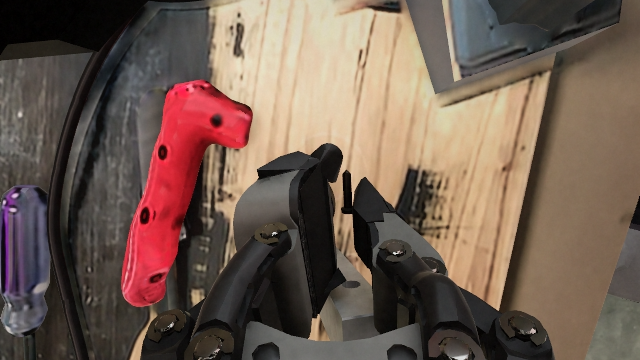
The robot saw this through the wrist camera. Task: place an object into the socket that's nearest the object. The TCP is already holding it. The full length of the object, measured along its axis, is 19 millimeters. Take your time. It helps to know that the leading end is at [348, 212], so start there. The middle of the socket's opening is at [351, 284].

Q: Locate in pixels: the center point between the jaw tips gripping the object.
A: [348, 195]
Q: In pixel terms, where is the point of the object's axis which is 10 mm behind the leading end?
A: [347, 190]
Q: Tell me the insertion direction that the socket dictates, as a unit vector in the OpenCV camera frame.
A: [0.06, 0.99, 0.09]
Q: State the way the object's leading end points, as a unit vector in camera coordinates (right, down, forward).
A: [0.07, 0.97, 0.24]
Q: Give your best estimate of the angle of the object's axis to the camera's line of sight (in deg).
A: 70
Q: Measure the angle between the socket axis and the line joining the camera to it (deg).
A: 67
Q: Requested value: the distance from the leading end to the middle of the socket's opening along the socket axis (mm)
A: 32.0
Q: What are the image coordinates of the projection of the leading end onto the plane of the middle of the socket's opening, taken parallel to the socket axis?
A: [352, 284]
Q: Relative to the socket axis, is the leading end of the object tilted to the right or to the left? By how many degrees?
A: 0°
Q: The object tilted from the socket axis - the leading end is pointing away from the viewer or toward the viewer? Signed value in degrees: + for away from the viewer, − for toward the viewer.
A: 9
